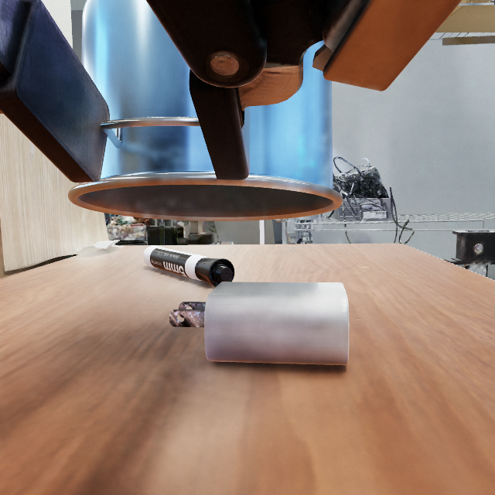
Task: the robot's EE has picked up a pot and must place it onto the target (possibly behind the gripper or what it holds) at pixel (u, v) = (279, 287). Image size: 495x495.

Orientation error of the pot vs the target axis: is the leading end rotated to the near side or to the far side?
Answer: Near side
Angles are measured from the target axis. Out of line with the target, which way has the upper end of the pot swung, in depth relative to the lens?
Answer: Away from the lens
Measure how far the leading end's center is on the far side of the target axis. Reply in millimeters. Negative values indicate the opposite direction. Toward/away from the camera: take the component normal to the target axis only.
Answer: 7.7
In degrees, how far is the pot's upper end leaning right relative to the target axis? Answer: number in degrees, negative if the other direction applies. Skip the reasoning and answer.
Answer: 1
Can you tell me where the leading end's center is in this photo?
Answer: (208, 207)
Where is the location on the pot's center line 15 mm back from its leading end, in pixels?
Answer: (209, 167)
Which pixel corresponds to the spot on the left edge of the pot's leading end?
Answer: (74, 206)
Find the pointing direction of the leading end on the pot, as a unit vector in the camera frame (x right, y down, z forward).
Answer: [0.00, 1.00, -0.05]
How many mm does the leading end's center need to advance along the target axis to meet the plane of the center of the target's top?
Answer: 28.8 mm
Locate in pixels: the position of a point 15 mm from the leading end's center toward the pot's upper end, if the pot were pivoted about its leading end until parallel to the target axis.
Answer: (207, 166)
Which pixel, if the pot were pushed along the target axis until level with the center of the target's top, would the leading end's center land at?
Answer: (210, 285)
